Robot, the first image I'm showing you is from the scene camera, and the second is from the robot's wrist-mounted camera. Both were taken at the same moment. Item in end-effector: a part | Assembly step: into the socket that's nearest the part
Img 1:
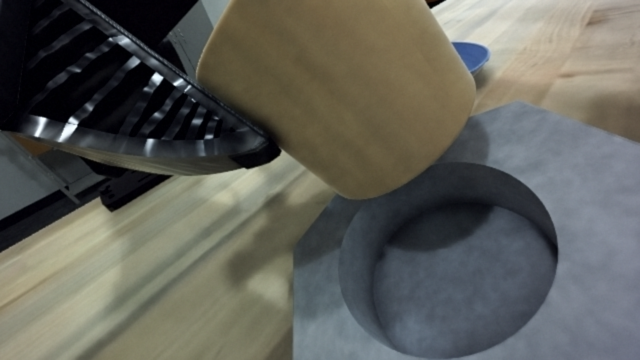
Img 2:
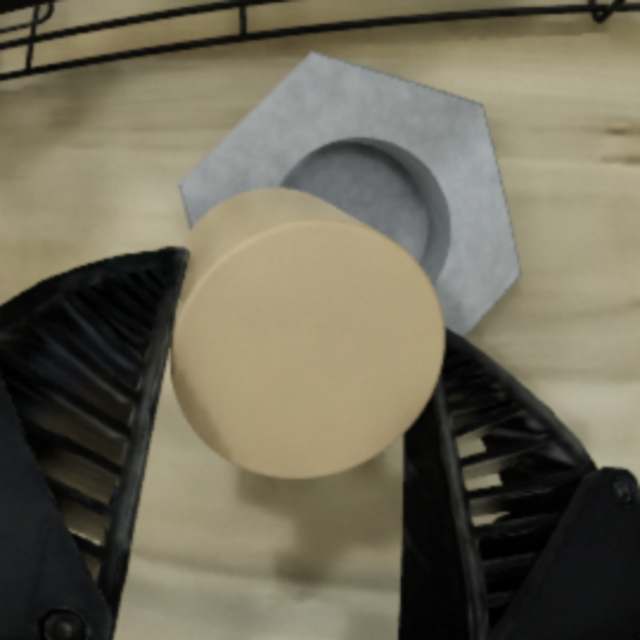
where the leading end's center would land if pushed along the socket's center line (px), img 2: (267, 277)
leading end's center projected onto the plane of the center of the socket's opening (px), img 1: (413, 165)
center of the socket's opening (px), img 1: (419, 238)
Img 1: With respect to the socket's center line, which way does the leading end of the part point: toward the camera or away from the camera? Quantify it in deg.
toward, 1°
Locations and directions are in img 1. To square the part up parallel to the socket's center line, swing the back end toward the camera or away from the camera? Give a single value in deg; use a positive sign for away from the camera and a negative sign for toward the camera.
-1
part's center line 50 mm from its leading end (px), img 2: (307, 348)
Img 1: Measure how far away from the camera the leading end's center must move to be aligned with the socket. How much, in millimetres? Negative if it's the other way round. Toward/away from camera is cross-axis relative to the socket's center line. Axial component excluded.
-30.7
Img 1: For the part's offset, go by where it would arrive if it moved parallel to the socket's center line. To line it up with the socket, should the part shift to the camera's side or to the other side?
the camera's side
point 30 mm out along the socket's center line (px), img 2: (385, 242)
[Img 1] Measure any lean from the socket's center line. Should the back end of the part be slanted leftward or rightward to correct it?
It should be slanted rightward.
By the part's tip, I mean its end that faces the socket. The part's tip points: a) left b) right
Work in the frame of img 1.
b
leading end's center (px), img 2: (272, 287)
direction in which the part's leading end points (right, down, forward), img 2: [-0.13, -0.11, 0.98]
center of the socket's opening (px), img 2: (361, 233)
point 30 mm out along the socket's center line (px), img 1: (366, 176)
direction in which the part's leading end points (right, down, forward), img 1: [0.72, 0.56, 0.41]
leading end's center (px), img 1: (390, 132)
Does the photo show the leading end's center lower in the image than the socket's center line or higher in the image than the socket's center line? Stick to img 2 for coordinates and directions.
lower
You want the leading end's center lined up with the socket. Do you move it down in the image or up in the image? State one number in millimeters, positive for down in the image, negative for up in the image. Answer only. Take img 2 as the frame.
-13.8
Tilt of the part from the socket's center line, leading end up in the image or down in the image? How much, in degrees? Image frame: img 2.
up, 5°
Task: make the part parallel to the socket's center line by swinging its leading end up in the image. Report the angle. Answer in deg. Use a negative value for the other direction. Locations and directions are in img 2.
-5
